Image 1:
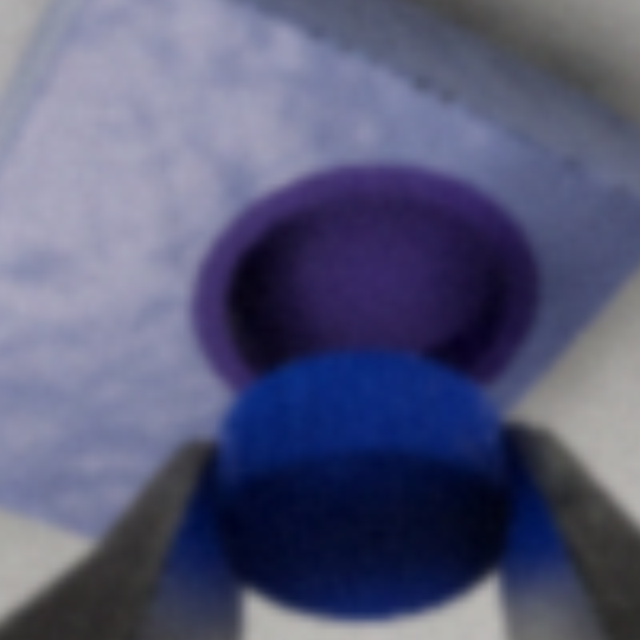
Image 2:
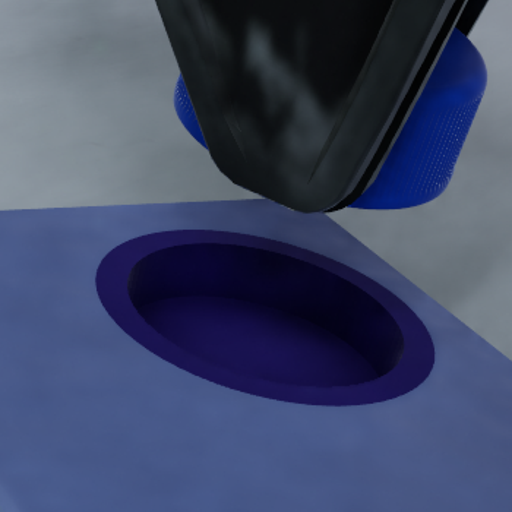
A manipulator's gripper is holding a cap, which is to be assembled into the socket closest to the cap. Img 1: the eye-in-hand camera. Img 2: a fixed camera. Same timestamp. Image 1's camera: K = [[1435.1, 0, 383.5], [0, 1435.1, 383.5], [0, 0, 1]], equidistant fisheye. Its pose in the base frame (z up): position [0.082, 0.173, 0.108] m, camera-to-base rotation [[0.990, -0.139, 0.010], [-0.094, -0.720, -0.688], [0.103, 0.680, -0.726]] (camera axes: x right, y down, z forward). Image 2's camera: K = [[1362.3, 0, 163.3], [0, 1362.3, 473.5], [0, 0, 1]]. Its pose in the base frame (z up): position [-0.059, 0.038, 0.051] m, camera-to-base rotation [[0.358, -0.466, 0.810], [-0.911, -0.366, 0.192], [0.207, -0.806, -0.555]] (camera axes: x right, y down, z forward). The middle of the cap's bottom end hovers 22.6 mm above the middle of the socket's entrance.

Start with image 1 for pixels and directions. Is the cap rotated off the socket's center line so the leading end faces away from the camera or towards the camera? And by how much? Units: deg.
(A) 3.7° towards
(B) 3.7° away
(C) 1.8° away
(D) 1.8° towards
A

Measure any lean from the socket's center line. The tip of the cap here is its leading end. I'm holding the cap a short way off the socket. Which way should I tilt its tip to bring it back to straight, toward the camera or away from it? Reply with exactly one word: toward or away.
away

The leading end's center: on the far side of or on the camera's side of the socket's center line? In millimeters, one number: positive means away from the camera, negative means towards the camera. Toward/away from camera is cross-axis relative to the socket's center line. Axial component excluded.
+0.1

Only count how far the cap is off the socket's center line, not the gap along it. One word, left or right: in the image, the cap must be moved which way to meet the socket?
right

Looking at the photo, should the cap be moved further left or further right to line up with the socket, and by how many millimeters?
Further right, 2.7 mm

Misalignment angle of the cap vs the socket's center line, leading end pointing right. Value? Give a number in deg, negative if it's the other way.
+4.2

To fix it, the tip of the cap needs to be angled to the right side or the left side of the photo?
It needs to be angled to the left side.
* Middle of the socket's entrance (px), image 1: x=367, y=308
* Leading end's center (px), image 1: x=361, y=450
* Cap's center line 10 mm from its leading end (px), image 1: x=364, y=526
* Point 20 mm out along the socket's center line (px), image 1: x=385, y=428
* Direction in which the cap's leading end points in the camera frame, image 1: [-0.04, -0.73, 0.68]
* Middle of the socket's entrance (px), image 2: x=266, y=309
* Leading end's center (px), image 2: x=312, y=133
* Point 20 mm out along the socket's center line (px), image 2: x=312, y=149
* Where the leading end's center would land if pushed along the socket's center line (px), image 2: x=260, y=318
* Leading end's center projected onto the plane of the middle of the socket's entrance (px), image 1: x=344, y=311

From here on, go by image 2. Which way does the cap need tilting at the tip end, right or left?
Right

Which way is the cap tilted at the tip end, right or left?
Left

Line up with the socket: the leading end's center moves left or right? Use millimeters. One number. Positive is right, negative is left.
+0.5
